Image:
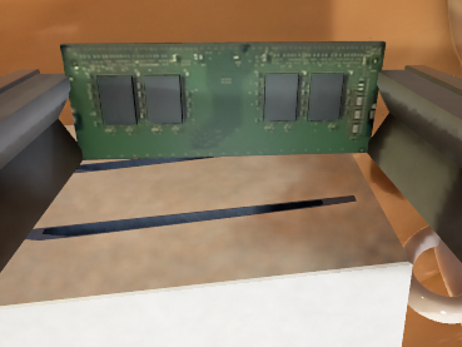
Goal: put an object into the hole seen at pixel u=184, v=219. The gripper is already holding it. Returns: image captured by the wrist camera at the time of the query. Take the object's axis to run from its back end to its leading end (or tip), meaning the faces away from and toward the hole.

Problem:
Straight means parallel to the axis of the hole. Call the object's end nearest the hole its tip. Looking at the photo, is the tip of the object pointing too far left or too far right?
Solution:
It's pointing too far left.
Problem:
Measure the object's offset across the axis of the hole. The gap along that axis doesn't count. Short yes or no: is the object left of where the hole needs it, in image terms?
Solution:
No
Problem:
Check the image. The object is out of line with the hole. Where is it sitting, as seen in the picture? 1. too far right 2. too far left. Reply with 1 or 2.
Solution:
1
